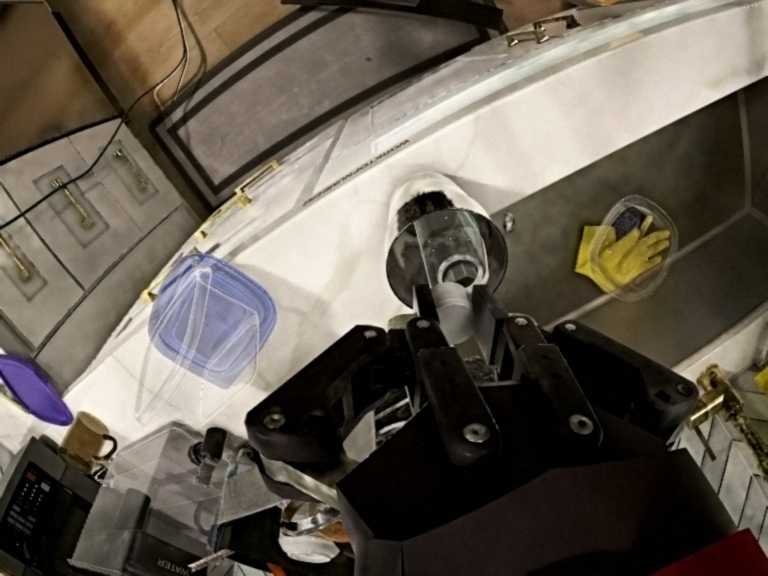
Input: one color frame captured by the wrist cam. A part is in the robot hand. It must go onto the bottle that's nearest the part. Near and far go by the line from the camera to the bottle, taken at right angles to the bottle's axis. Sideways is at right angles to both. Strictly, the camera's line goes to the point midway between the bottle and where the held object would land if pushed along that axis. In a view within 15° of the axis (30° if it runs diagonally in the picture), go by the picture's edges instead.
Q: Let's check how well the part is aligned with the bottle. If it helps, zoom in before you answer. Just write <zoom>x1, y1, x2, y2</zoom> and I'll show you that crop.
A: <zoom>390, 220, 520, 350</zoom>
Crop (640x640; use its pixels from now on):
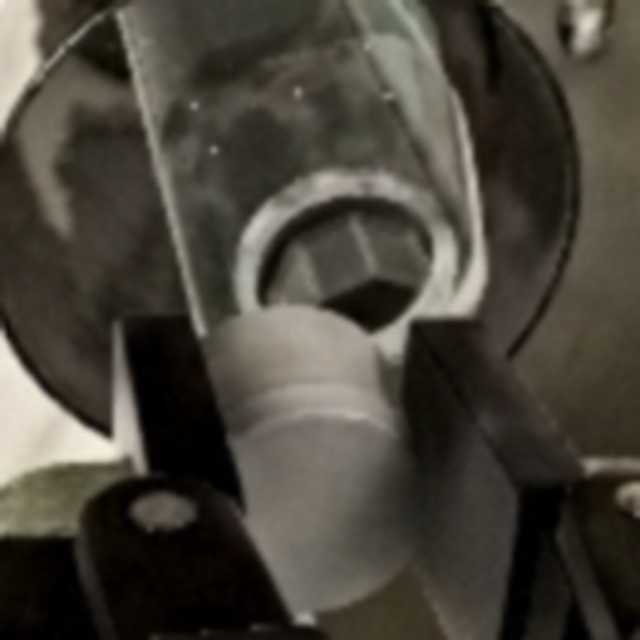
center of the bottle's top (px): (373, 341)
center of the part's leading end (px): (277, 403)
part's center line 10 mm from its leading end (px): (293, 463)
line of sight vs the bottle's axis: 36 degrees
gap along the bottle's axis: 6 mm
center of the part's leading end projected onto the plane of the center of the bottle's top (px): (267, 370)
